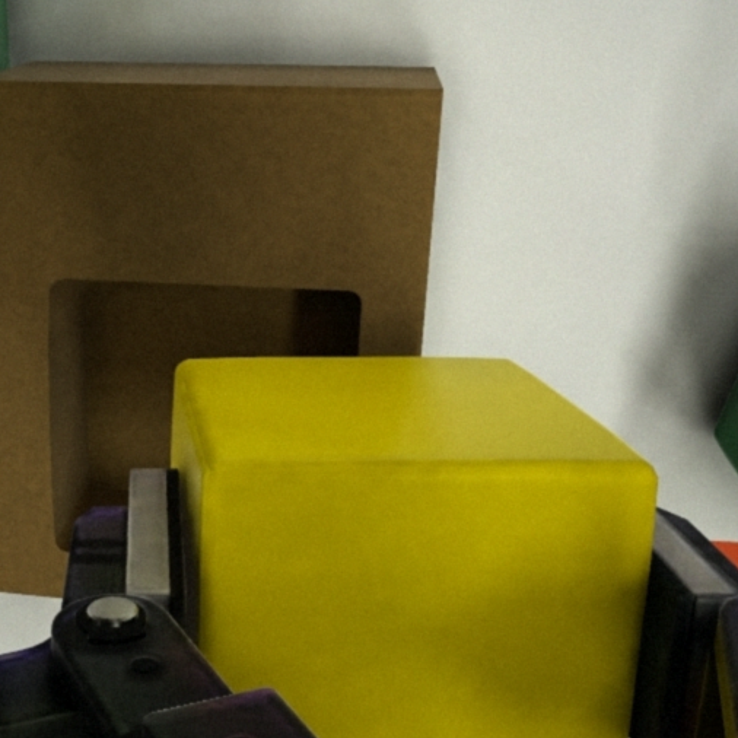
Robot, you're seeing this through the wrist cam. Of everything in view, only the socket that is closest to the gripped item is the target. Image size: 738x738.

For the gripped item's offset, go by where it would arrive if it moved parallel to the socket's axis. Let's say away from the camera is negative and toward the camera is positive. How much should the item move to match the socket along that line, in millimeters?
-6.1 mm
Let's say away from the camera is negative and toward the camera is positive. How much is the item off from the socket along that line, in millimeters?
+6.1 mm
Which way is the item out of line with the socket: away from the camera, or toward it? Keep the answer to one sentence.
It is out of line toward the camera.
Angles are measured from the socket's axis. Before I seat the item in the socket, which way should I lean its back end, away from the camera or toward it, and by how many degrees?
Away from the camera, by 6 degrees.
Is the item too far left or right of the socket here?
right
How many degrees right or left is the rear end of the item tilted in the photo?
10° right.
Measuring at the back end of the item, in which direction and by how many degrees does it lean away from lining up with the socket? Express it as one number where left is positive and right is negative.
-10°
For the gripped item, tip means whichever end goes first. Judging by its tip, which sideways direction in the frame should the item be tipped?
Right
